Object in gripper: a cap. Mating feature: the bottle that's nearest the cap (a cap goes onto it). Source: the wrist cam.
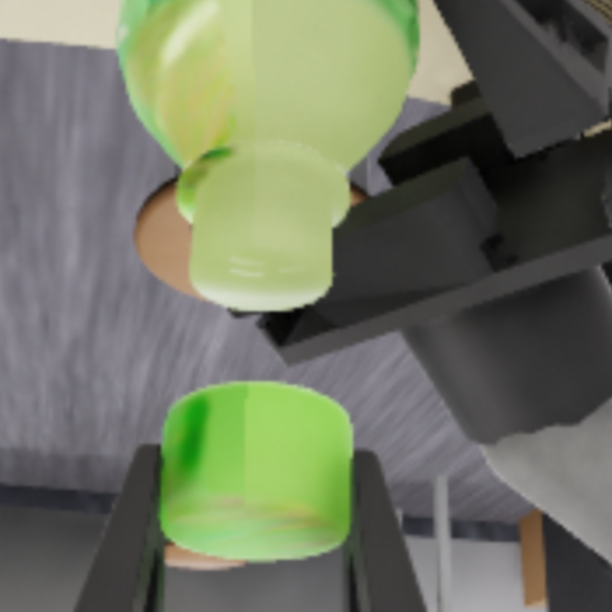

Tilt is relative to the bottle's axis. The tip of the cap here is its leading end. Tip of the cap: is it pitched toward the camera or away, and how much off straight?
Away, 4°
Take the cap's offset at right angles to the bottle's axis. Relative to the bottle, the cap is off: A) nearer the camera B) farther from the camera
B
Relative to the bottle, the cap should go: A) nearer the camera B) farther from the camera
A
